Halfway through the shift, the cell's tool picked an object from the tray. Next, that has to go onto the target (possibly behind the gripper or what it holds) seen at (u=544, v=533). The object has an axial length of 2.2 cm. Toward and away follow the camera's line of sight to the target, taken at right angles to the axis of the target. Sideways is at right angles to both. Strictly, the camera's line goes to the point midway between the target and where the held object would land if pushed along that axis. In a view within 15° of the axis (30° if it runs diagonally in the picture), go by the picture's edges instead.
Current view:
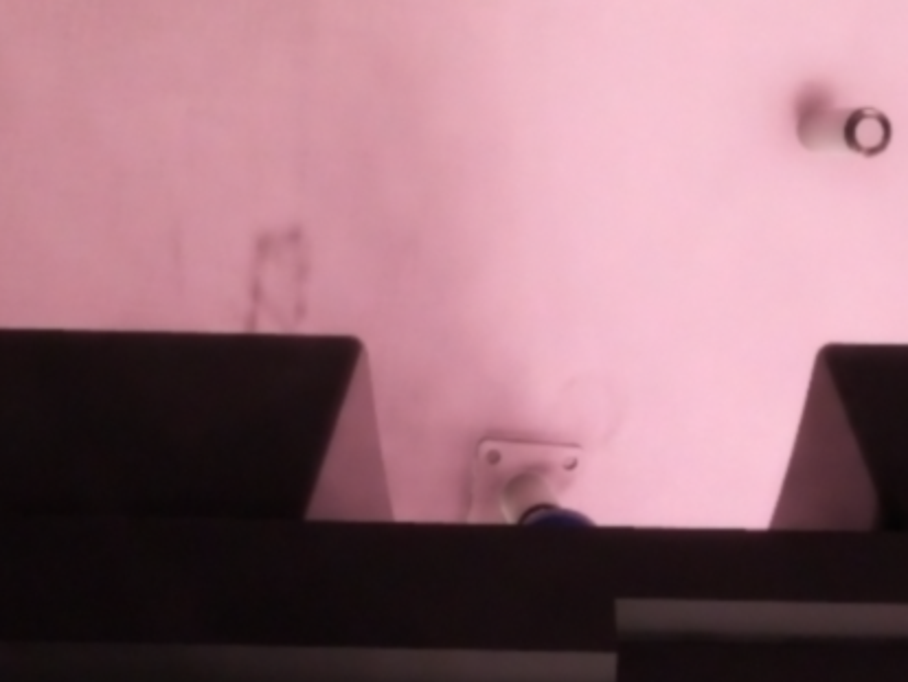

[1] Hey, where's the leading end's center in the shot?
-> [558, 560]
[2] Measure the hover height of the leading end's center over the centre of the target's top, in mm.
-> 9.7
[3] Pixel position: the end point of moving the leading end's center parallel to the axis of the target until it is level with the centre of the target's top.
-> [545, 535]
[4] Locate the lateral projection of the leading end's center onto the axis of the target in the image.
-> [557, 558]
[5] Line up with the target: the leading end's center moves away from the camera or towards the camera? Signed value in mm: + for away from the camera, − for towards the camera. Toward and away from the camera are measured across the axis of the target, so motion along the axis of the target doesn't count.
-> -0.3
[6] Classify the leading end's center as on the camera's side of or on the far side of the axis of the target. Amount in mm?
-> 0.3 mm to the far side
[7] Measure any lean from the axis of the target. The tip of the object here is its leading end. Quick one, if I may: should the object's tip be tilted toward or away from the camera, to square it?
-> Toward
